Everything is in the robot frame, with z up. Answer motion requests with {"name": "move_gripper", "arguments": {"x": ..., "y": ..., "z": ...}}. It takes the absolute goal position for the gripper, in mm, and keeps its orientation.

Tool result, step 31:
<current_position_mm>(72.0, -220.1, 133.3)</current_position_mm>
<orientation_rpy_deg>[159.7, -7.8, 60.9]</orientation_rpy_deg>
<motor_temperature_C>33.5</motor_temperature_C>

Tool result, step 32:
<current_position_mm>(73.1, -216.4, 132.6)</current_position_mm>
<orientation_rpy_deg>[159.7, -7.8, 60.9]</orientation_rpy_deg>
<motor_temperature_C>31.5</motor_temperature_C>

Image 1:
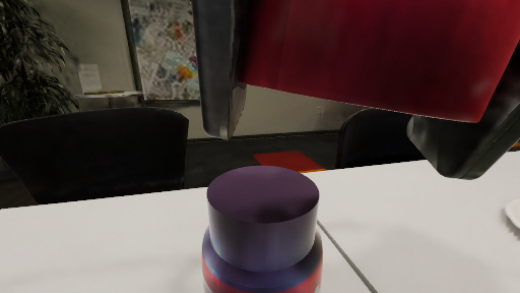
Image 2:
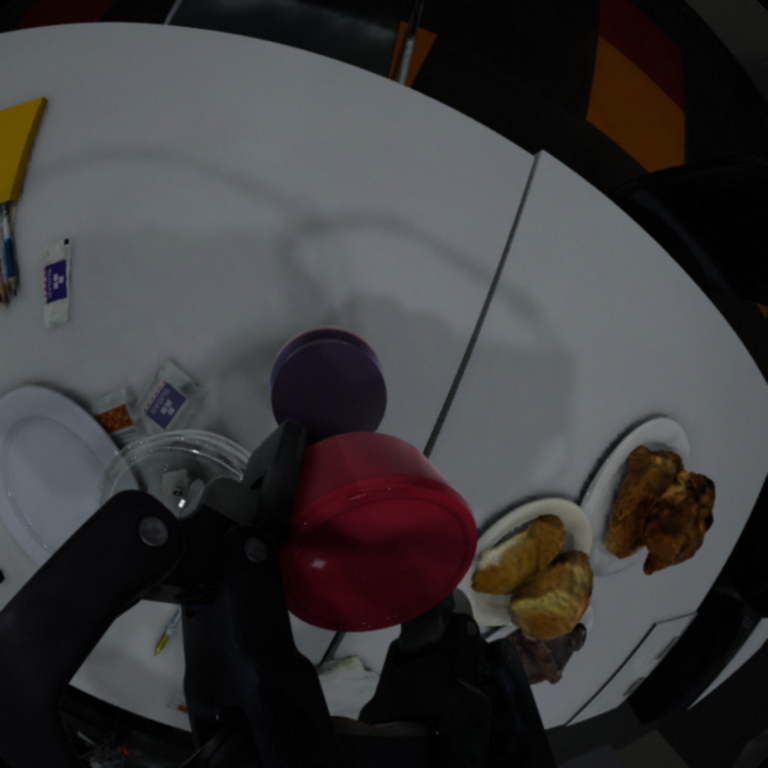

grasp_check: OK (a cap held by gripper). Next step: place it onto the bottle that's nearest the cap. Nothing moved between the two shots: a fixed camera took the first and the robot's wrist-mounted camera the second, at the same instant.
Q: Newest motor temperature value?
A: 31.5 C
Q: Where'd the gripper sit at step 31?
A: (72.0, -220.1, 133.3)
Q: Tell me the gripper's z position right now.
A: 132.6 mm
